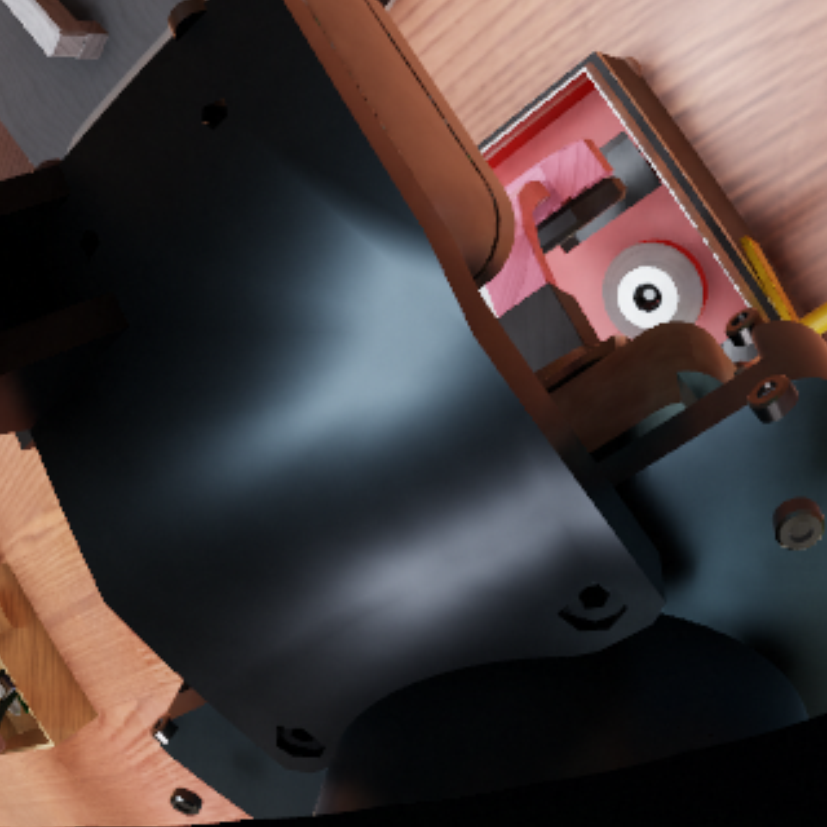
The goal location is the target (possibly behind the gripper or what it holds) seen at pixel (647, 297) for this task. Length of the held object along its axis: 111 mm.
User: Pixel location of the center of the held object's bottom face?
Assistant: (637, 306)
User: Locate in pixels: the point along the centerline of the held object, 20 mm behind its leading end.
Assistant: (630, 318)
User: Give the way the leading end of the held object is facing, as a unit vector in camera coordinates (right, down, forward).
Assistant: [0.22, -0.16, 0.96]
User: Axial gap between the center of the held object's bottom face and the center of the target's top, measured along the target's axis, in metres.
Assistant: Hard to tell from this far: about 0.000 to 0.028 m. A closer look would help.
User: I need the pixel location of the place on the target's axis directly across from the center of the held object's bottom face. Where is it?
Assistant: (635, 306)
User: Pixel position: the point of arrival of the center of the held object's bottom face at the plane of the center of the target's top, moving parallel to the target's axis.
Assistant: (648, 297)
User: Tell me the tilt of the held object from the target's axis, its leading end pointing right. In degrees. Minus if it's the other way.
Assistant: -9
